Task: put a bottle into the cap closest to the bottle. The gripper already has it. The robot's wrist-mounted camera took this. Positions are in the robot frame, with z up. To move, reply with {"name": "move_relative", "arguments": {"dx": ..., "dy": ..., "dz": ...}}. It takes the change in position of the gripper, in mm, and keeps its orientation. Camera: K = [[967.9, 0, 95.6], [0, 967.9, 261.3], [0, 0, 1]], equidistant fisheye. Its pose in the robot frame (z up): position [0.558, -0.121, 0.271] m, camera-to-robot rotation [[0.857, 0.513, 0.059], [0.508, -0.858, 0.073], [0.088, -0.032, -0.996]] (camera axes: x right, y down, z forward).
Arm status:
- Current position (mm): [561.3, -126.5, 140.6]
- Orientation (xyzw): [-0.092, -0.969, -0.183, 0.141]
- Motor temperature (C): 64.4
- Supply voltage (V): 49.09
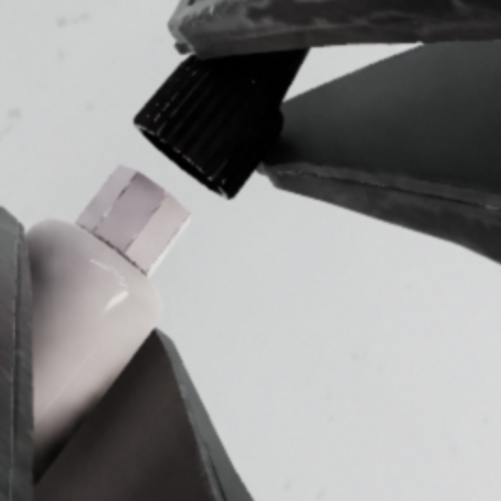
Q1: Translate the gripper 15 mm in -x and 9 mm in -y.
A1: {"name": "move_relative", "arguments": {"dx": -15.0, "dy": -9.0, "dz": 0.0}}
